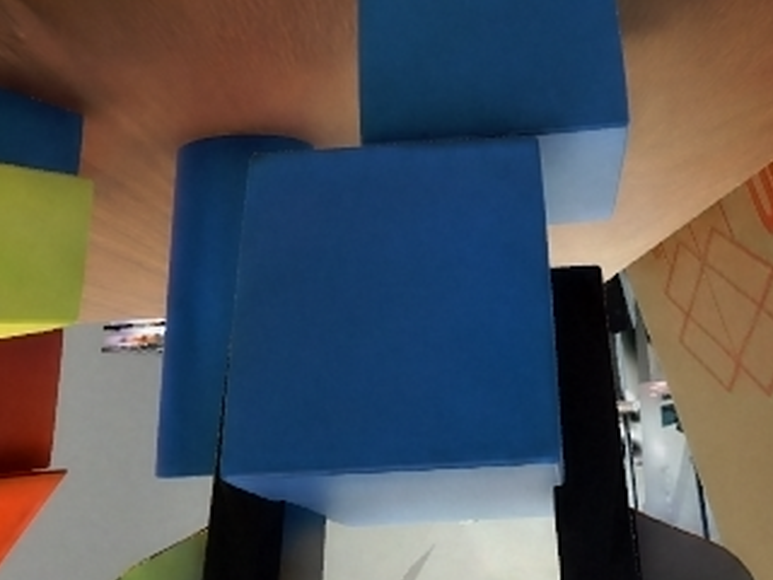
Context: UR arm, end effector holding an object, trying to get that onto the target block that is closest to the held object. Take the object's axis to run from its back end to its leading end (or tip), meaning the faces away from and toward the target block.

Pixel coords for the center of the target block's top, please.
(511, 192)
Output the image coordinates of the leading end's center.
(428, 233)
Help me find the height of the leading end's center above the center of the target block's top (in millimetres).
5 mm
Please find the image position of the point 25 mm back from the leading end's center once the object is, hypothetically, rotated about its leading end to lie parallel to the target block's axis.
(436, 462)
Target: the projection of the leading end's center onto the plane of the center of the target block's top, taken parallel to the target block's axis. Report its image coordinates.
(426, 192)
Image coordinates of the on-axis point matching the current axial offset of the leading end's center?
(514, 232)
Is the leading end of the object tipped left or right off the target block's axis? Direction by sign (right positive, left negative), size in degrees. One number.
1
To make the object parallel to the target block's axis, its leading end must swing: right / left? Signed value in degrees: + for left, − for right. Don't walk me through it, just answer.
1
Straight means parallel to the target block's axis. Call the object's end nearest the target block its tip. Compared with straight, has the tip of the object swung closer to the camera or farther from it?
farther
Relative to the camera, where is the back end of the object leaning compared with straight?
Toward the camera
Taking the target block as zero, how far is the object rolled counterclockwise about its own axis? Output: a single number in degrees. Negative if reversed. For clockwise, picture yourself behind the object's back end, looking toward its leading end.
-1
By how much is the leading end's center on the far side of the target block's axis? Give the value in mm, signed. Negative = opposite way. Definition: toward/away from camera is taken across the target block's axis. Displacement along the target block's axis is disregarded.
-3
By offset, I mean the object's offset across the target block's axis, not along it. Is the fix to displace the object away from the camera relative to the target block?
Yes
